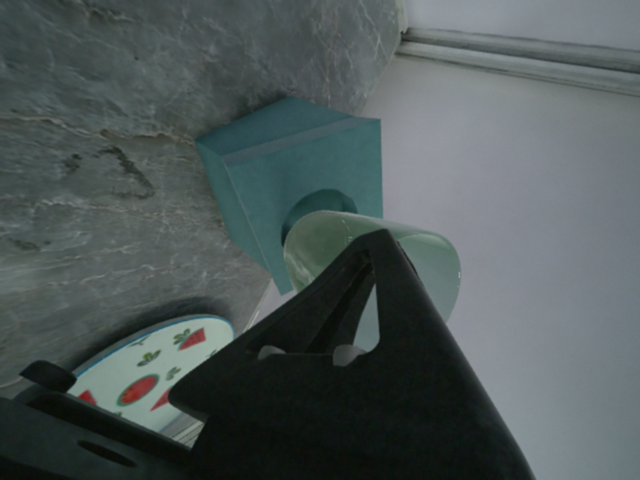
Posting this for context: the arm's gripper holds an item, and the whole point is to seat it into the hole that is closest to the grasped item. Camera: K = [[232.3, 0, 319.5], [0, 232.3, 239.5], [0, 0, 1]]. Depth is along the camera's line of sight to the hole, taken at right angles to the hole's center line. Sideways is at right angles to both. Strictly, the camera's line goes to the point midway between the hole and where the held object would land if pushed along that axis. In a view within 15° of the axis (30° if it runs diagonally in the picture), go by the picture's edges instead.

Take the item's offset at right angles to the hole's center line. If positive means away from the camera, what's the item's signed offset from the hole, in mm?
+3.6 mm
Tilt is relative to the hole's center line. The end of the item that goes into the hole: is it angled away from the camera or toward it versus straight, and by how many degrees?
Away from the camera, 7°
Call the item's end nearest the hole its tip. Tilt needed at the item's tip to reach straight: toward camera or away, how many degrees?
Toward, 7°
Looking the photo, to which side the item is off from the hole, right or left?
Left
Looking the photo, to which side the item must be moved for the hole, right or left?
Right
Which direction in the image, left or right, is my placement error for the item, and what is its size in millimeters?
Left, 10.8 mm
